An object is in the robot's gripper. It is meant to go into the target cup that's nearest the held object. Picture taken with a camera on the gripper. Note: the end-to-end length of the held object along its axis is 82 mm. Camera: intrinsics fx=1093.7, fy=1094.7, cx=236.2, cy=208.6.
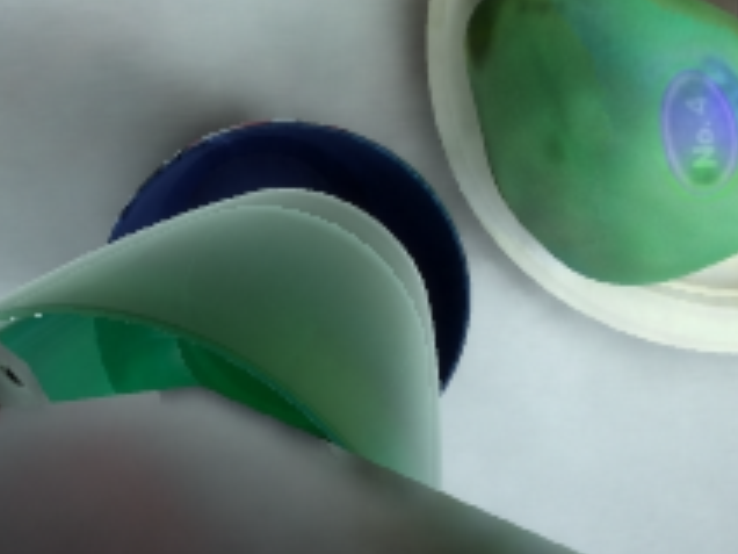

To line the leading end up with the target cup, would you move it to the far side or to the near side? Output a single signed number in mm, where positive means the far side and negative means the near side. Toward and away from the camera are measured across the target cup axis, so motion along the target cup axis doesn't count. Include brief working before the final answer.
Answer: Leading end at [298, 311], target cup at [284, 309]
Gap along the axis ≈ 16.6 mm
Pushed straight in, it lands at [291, 287]
Its miss has a component of 18.8 px to the near side
Scale that way ≈ 4.66 px/mm
Offset = 18.8 / 4.66 = 4.0 mm
So: 4.0

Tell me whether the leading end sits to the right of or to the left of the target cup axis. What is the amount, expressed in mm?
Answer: 2.7 mm right

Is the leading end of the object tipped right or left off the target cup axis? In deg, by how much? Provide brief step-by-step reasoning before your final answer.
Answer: Leading end at [298, 311]
30 mm back along its center line: [251, 390]
If it were straight, that would be at [314, 363]
The difference has a component of 68.2 px left
At about 6.03 px/mm, that's 68.2 / 6.03 = 11.3 mm
Its rear end leans asin(11.3 / 30) = 22° that way, so its leading end points right
So: 22° right

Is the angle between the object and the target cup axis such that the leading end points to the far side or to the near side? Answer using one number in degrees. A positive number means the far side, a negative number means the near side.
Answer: -5
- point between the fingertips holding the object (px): [135, 533]
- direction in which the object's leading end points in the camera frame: [0.31, -0.36, 0.88]
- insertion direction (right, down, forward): [-0.03, -0.20, 0.98]
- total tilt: 23°
